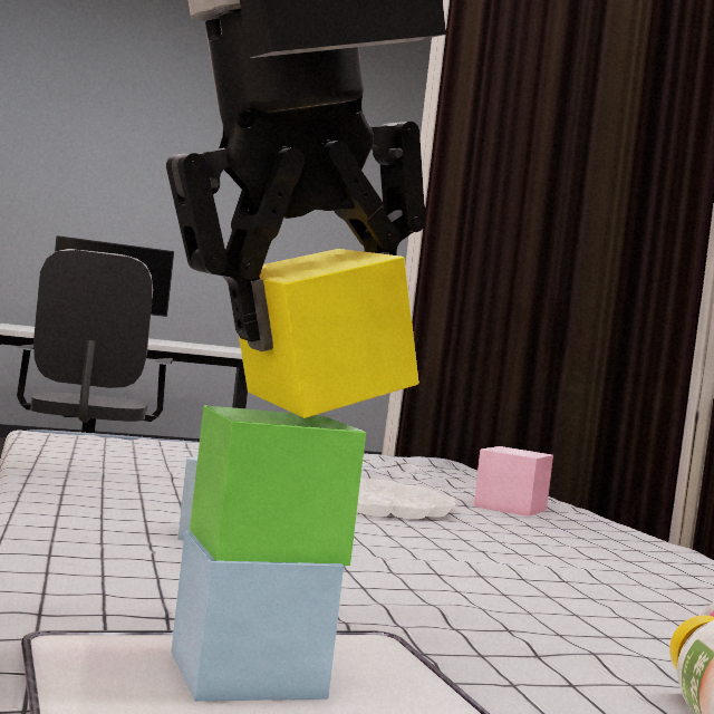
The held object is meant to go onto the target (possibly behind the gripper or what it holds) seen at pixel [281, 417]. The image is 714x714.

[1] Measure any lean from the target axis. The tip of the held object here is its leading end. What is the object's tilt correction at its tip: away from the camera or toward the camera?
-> The tip needs 13° toward the camera.
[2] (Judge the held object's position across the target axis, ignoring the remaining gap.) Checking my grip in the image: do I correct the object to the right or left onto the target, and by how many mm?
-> Left, 24.9 mm
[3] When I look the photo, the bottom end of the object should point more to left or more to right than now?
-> left
